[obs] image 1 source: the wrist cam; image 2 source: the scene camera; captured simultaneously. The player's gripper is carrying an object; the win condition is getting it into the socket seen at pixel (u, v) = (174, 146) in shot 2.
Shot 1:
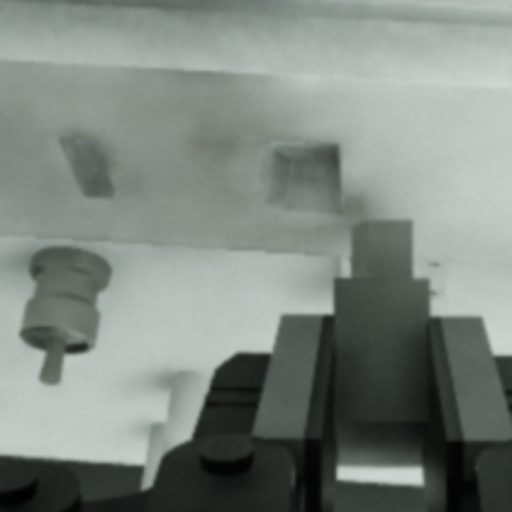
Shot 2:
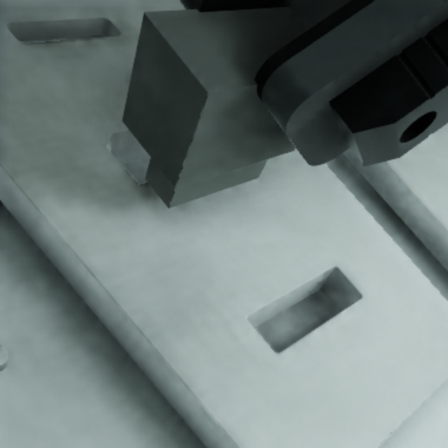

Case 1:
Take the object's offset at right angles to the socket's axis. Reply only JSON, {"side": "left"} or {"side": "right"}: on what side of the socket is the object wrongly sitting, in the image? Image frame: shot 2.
{"side": "right"}
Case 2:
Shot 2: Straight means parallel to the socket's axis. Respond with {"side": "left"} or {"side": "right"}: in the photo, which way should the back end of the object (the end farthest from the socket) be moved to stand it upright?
{"side": "left"}
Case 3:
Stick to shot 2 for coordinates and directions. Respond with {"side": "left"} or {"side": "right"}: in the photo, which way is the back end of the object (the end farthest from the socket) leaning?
{"side": "right"}
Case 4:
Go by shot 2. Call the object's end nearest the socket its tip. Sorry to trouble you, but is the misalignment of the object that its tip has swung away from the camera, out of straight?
Yes
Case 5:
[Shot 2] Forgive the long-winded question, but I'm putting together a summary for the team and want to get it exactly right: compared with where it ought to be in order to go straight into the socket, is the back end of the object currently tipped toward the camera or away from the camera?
Toward
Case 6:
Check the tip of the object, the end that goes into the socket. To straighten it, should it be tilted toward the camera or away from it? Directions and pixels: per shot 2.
Toward the camera
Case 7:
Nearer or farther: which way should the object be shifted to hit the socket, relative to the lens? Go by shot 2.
Farther
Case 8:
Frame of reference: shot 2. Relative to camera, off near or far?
Near
